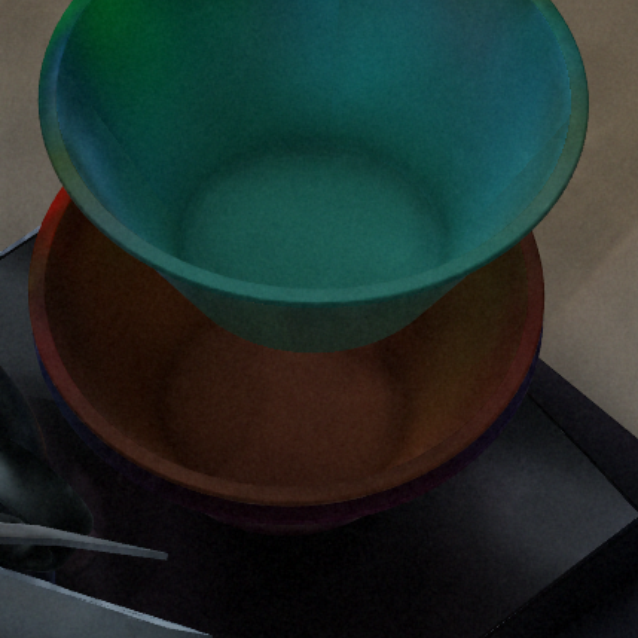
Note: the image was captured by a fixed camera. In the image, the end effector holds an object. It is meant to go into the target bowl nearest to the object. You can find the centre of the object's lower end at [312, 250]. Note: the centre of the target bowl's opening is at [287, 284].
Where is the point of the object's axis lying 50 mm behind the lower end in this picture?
[315, 104]

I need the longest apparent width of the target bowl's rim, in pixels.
479 px

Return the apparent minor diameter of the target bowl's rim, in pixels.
384 px

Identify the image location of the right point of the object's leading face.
[448, 253]

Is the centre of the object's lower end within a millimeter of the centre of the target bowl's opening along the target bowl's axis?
No

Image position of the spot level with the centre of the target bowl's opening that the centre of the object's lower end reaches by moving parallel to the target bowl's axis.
[310, 286]

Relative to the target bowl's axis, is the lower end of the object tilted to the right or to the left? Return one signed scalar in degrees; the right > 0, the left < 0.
0.6

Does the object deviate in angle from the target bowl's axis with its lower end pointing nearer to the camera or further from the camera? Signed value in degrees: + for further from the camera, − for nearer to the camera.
-3.5

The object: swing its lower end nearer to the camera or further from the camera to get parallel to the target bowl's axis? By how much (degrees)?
Further, 3.5°

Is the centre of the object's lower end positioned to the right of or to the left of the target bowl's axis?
Right

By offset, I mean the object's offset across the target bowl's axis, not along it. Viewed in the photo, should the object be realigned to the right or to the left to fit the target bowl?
Left
